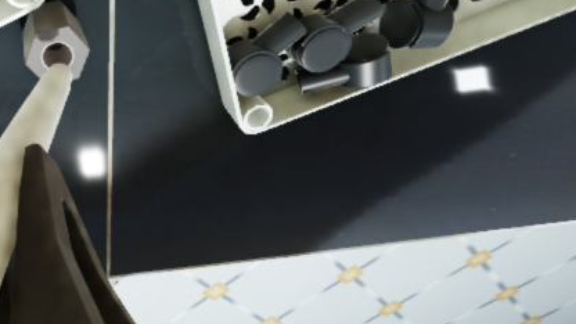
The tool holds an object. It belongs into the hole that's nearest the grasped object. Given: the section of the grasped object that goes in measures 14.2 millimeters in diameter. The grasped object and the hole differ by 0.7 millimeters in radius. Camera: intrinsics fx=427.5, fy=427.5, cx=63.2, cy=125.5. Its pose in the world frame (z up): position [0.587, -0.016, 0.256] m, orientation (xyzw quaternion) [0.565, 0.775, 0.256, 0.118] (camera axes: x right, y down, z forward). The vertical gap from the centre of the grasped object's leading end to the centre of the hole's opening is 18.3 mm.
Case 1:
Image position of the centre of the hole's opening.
[57, 56]

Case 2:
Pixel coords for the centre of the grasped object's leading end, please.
[59, 75]

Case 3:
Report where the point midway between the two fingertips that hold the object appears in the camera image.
[13, 167]

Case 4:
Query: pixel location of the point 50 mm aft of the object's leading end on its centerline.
[44, 106]

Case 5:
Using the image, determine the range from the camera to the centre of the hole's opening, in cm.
22.8 cm

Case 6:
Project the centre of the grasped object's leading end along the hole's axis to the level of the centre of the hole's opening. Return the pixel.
[56, 60]

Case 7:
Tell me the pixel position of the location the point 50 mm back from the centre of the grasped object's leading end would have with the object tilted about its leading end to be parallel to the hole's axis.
[72, 130]

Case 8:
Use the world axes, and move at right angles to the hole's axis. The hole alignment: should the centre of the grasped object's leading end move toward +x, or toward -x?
-x

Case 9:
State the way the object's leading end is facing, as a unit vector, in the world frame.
[0.11, 0.27, -0.96]

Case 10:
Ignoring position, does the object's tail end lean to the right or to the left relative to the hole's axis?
left

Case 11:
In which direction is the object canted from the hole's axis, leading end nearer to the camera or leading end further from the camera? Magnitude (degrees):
further, 14.0°

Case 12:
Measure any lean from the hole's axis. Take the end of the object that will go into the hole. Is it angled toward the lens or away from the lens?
Away from the lens

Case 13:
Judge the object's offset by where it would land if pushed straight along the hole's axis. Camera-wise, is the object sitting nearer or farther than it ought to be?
farther

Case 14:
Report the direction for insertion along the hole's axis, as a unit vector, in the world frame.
[0.00, 0.00, -1.00]

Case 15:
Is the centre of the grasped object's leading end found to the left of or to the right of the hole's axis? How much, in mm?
left, 1.0 mm

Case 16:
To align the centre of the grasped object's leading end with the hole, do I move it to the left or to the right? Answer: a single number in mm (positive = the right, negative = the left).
1.0
